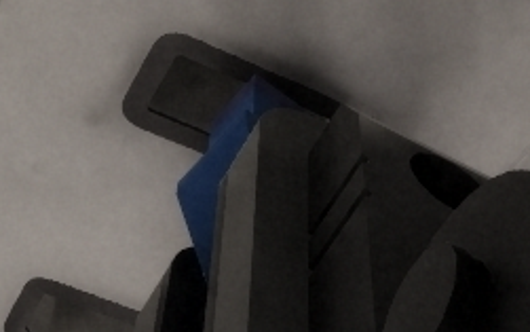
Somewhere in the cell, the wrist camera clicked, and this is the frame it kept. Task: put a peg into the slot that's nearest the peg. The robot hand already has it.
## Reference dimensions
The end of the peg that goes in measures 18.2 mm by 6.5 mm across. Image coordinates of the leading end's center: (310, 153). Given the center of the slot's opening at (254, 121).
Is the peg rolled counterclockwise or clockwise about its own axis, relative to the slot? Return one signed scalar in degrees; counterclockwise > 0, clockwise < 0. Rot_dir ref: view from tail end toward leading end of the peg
-11
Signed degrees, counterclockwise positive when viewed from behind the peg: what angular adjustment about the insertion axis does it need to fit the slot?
+11
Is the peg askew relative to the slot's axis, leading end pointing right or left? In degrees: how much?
1° left
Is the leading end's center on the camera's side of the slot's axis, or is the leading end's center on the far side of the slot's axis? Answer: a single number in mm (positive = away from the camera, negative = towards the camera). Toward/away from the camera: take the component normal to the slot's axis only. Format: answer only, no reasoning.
0.3
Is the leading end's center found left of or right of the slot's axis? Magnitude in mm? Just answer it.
5.3 mm right
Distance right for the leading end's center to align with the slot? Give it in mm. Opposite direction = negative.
-5.3
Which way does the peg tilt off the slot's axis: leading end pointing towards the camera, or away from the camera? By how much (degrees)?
9° away
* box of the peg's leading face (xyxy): [210, 73, 406, 227]
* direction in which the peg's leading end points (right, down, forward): [0.00, -0.56, 0.83]
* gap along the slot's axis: 3.9 mm
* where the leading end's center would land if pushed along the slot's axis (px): (310, 126)
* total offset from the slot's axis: 5.3 mm
